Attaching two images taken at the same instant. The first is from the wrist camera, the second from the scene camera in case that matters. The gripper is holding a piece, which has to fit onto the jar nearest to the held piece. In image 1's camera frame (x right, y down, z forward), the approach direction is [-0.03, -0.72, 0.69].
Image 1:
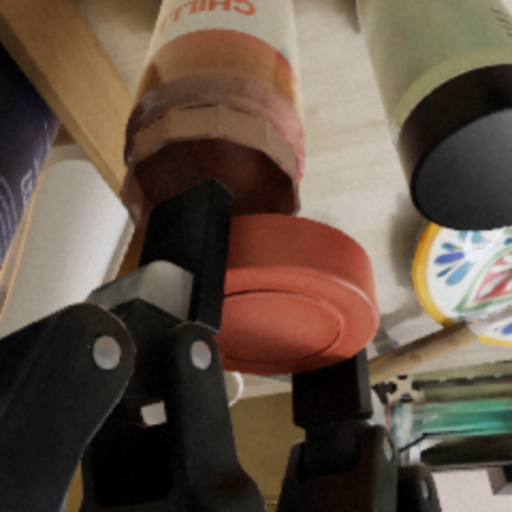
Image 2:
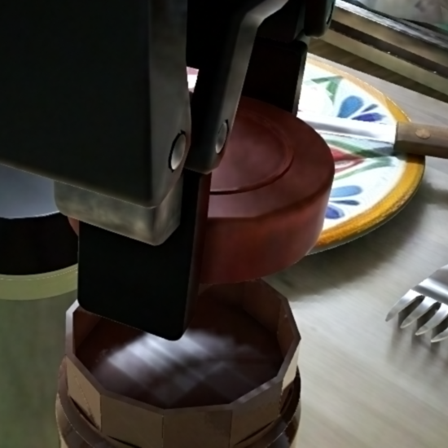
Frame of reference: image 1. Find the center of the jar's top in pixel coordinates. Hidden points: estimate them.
[211, 201]
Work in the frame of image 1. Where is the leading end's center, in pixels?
[268, 280]
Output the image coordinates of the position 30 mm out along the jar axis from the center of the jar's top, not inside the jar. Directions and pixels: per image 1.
[204, 296]
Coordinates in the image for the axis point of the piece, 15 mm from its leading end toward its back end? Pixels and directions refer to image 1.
[267, 331]
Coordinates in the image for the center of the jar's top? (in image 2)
[182, 325]
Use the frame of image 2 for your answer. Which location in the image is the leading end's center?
[196, 203]
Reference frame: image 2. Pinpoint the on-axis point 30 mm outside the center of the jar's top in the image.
[186, 204]
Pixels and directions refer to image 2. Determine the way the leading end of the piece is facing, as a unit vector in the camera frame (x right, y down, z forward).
[-0.10, 0.82, 0.56]
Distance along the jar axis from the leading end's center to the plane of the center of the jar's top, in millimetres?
18.1 mm
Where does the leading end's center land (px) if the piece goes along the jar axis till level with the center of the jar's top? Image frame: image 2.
[193, 269]
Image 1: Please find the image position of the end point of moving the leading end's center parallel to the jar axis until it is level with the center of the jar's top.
[267, 227]
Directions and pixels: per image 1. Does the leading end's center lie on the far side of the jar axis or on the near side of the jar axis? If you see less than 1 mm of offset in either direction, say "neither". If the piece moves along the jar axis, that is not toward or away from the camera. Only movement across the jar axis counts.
Far side
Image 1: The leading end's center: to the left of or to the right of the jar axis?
Right
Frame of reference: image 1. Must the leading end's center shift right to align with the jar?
No
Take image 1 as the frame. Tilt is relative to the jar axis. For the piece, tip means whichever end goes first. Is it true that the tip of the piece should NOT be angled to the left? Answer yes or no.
no
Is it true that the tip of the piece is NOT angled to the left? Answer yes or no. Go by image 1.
yes
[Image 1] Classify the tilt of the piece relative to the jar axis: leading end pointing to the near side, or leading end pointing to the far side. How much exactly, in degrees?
Near side, 1.4°
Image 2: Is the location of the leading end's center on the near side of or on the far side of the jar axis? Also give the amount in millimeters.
Far side, 18.9 mm
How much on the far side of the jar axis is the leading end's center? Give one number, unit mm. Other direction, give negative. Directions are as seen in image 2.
18.9
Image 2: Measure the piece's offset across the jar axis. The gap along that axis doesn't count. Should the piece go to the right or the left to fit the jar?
It should go to the left.
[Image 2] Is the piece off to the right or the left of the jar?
It's off to the right.
